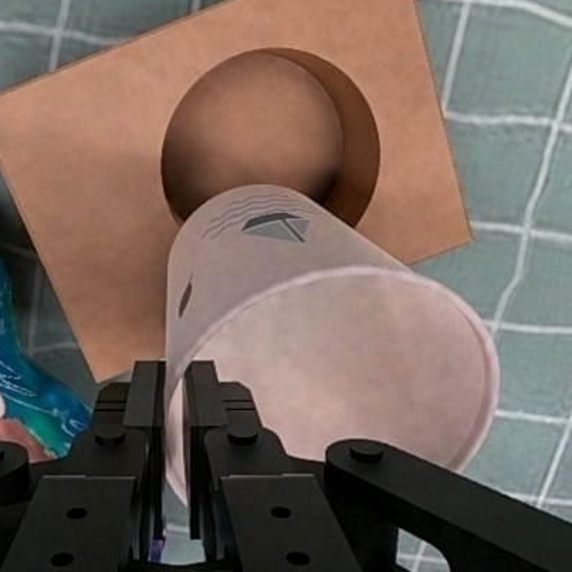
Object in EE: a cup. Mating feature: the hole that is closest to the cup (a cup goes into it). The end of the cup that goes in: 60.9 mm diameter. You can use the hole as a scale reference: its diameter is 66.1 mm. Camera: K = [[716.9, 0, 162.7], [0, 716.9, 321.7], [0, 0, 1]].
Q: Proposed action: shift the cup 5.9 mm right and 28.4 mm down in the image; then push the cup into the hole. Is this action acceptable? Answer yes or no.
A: No. That move goes the wrong way. Tilt the cup's tail end 3° left and 12° up in the image, pivoting on its leading end. Shift the cup 5.9 mm right and 28.4 mm up in the image. Then guide it straight in.
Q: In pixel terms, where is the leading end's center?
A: (251, 263)
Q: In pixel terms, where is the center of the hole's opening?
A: (271, 165)
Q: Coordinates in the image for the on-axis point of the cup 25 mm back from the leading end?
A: (271, 303)
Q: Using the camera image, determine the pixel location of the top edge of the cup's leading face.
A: (259, 182)
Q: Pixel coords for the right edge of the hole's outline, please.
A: (379, 165)
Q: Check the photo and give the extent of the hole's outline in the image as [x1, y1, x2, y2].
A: [161, 48, 380, 272]
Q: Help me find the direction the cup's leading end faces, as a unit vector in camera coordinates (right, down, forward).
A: [-0.11, -0.50, 0.86]
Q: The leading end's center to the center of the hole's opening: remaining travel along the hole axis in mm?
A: Can't tell exactly when looking along the axis: roughly 0 to 17 mm. A side view would help.
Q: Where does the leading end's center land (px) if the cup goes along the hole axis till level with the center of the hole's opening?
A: (248, 258)
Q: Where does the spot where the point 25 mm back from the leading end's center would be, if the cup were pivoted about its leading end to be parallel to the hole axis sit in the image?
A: (267, 285)
